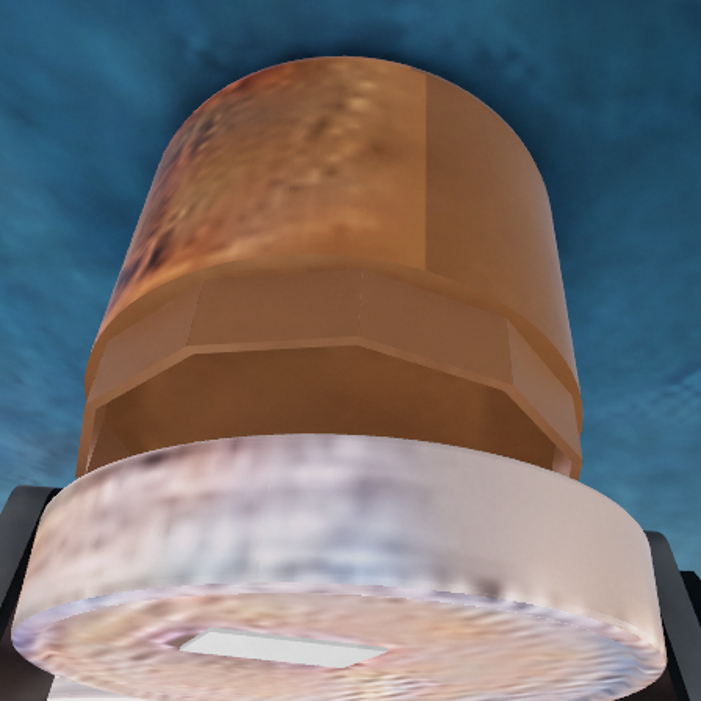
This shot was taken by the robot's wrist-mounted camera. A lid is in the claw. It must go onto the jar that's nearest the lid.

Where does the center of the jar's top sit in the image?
(329, 502)
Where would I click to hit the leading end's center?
(345, 572)
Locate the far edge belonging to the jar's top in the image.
(324, 596)
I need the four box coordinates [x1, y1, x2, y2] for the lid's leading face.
[43, 430, 648, 640]
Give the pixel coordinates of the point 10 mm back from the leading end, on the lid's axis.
(342, 641)
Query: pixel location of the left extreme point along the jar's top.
(79, 484)
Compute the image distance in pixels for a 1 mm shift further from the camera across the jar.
3.1
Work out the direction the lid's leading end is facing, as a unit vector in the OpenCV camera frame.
[0.03, -0.86, 0.52]
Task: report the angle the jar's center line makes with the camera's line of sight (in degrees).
61.2
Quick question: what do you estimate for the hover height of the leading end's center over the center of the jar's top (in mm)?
10.9
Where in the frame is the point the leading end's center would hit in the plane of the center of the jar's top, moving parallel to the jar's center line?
(350, 506)
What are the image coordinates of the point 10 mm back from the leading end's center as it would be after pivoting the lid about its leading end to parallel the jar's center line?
(341, 640)
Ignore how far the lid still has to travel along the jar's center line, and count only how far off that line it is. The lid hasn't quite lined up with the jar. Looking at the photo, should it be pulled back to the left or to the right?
It should be pulled back to the left.
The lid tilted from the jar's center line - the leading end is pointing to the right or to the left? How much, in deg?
1.2° left
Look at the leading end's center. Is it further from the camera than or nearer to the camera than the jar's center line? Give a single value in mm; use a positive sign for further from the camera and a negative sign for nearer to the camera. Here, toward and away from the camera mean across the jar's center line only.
0.6
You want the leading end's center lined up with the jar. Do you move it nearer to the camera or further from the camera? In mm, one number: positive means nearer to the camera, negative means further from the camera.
0.6
